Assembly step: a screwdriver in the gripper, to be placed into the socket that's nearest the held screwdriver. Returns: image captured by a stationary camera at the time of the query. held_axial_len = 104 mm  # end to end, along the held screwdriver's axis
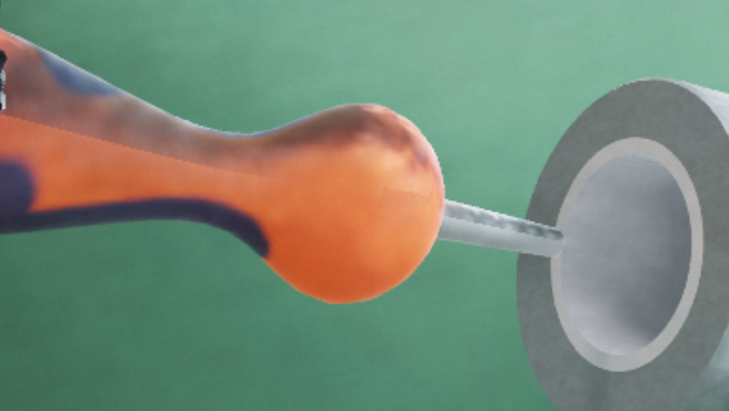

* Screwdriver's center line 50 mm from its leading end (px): (98, 160)
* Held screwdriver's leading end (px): (558, 243)
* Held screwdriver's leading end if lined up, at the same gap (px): (577, 243)
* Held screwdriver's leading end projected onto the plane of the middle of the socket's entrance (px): (604, 252)

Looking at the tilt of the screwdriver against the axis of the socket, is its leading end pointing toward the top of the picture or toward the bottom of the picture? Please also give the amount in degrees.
Up, 0.5°

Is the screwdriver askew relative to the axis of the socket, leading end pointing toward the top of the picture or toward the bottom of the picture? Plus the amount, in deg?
Up, 0.5°
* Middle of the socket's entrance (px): (623, 252)

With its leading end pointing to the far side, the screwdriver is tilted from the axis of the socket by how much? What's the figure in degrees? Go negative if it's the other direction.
-0.8

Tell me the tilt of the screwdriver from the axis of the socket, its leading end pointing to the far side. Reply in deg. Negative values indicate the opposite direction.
-0.8
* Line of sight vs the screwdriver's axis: 53.8°
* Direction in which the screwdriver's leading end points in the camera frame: [0.76, 0.19, 0.63]

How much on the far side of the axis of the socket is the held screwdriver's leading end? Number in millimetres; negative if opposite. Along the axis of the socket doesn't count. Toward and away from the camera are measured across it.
3

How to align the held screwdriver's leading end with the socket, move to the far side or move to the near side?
Near side
